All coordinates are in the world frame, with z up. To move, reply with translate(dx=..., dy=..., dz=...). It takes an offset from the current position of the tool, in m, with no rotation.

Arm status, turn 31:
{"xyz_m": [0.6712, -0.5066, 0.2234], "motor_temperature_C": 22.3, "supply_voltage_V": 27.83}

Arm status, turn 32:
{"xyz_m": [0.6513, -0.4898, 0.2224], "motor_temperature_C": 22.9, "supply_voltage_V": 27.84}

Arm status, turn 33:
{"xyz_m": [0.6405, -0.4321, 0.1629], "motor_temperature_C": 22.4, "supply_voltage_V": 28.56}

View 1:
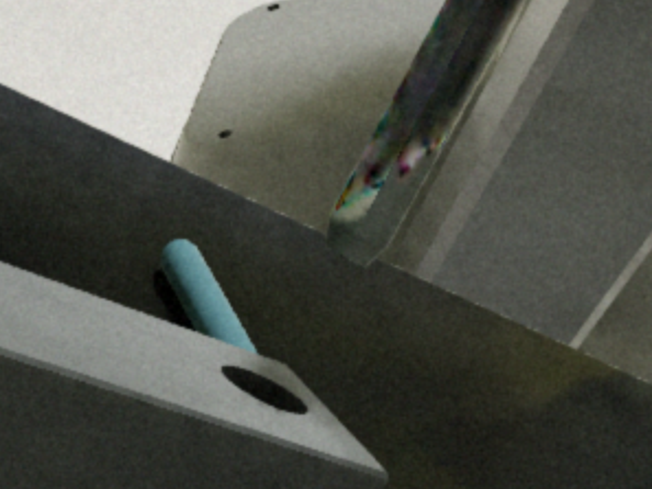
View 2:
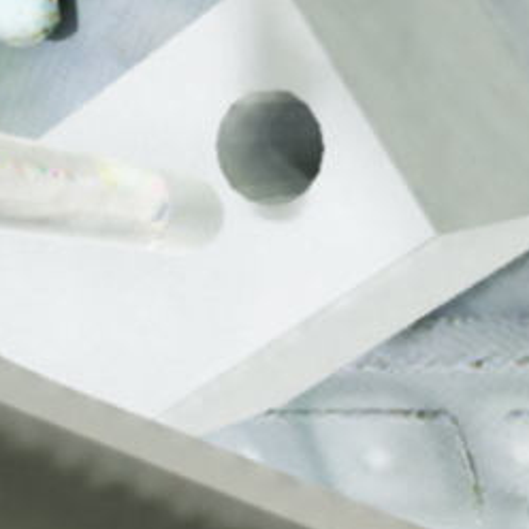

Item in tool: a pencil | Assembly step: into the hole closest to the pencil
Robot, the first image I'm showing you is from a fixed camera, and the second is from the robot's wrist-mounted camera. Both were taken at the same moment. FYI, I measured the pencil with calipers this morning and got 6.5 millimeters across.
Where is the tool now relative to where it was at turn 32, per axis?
[-0.0108, 0.0577, -0.0595]
